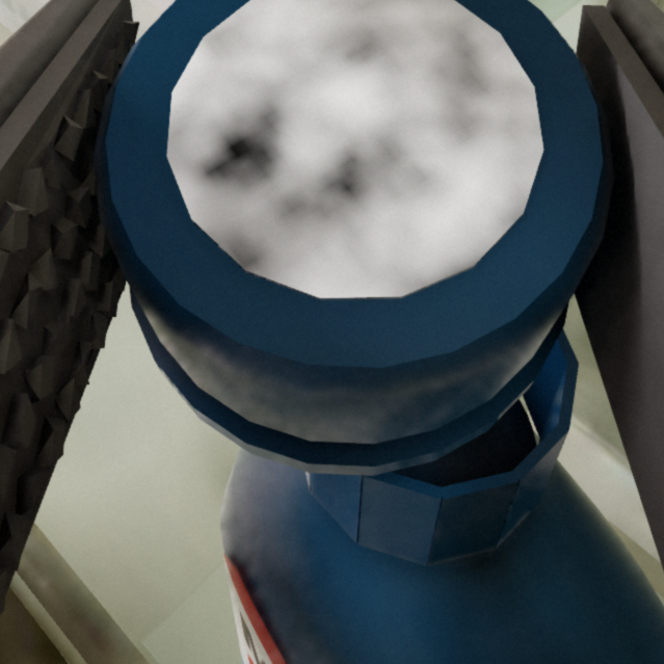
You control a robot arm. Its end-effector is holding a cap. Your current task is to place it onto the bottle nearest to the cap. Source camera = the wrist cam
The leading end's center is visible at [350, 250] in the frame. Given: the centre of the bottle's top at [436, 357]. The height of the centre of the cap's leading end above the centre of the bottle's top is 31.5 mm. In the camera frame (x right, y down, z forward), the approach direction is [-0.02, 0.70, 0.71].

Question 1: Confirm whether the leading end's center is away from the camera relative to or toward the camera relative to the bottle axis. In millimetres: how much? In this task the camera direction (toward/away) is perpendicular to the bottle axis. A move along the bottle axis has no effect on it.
Toward, 8.4 mm
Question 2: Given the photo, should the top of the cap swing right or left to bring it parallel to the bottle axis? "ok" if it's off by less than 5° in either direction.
ok
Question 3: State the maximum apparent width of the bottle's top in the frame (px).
284 px
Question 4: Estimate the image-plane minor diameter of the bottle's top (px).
246 px
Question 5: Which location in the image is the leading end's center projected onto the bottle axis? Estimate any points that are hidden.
[463, 198]
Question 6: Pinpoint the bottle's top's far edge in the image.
[444, 246]
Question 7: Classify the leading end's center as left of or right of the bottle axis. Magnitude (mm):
Left, 10.7 mm
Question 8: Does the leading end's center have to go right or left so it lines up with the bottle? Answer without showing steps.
Right
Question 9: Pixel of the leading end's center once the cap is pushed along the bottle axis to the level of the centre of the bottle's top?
[344, 407]
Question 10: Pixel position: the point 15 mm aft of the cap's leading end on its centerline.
[352, 181]
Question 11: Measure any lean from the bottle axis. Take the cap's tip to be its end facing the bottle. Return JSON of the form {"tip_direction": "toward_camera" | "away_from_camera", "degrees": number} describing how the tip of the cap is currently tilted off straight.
{"tip_direction": "away_from_camera", "degrees": 14.5}
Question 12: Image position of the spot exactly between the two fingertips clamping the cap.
[354, 113]
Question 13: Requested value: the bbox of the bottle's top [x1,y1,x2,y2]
[296, 245, 577, 495]
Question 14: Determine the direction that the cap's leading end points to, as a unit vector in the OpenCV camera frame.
[-0.01, 0.50, 0.87]
